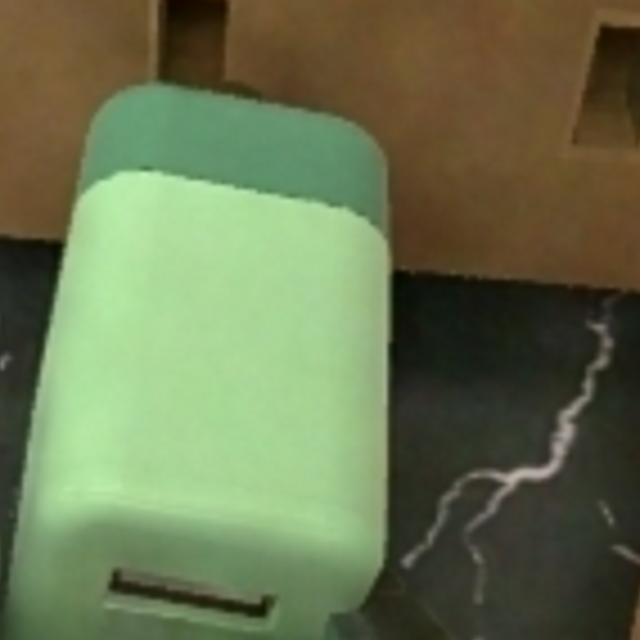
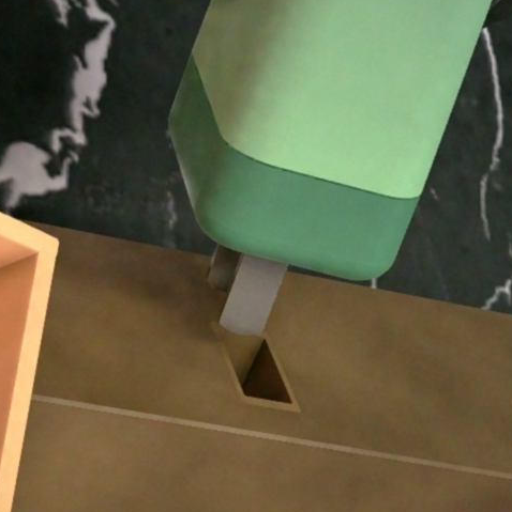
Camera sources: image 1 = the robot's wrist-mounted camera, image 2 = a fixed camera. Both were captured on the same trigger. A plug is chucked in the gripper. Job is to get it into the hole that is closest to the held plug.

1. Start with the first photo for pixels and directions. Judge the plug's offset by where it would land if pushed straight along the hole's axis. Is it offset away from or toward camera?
Away
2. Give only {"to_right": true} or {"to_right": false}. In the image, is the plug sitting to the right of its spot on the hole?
{"to_right": true}
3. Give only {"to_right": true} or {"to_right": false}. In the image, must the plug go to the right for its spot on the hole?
{"to_right": false}
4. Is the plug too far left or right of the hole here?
right
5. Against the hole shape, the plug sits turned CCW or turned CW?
CW
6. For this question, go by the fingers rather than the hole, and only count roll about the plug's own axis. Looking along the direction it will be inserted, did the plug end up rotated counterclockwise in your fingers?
No
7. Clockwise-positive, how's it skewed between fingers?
+9°
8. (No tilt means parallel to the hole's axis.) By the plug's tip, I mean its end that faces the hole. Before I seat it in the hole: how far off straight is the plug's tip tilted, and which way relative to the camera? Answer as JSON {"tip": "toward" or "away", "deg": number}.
{"tip": "toward", "deg": 7}
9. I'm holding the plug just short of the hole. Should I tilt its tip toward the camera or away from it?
Away from the camera.
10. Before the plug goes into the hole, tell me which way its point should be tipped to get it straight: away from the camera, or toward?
Away
